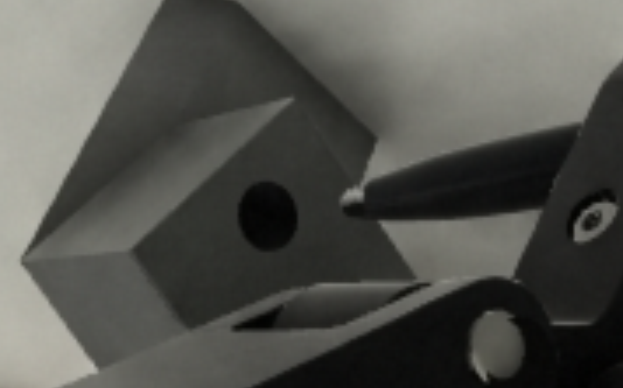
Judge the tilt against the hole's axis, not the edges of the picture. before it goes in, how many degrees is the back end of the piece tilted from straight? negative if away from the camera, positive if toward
-3°
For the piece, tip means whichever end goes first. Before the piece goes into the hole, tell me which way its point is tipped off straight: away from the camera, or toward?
Toward
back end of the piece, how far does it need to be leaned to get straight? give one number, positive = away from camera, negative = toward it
-3°
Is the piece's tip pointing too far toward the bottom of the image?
Yes
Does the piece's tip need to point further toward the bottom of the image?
No
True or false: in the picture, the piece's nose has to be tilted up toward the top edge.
True
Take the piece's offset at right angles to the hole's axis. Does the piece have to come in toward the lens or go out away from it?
out
